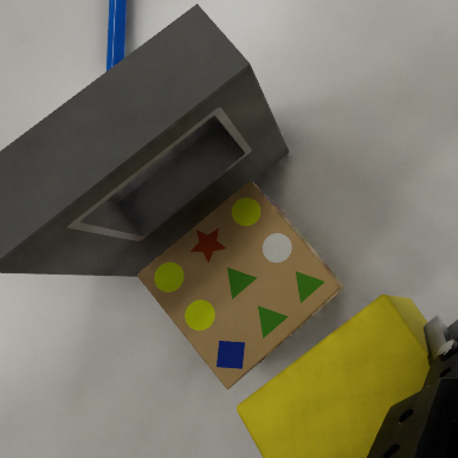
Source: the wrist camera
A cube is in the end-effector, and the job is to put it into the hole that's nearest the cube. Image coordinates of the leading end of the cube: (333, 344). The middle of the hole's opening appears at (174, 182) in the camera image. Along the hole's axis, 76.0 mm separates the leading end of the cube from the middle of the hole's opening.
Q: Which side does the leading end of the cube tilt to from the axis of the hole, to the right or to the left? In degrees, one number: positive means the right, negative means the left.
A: 6.6
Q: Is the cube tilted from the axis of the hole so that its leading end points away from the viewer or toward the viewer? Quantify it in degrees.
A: 9.7° away
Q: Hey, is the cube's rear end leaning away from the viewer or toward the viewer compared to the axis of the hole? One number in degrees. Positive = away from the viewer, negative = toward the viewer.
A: -9.7
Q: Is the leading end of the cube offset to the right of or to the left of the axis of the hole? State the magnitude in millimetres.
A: 5.9 mm right
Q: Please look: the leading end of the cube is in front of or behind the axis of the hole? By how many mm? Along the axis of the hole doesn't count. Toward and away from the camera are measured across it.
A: 17.6 mm in front
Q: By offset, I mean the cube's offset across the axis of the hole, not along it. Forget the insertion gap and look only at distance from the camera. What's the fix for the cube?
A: Move it away from the camera.
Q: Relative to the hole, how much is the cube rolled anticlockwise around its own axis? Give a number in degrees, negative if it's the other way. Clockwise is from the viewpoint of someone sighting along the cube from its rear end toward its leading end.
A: 9.1
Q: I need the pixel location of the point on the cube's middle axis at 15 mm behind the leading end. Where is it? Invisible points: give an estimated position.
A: (362, 387)
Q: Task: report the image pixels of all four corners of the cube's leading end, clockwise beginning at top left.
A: (232, 407), (383, 291), (409, 296), (296, 382)
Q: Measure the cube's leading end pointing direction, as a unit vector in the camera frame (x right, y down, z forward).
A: [-0.57, -0.76, 0.31]
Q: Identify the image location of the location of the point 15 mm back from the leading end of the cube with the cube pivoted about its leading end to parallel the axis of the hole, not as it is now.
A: (366, 383)
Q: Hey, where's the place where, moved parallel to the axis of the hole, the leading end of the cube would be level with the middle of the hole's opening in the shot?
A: (177, 157)
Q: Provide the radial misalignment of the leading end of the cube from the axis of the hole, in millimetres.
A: 18.6
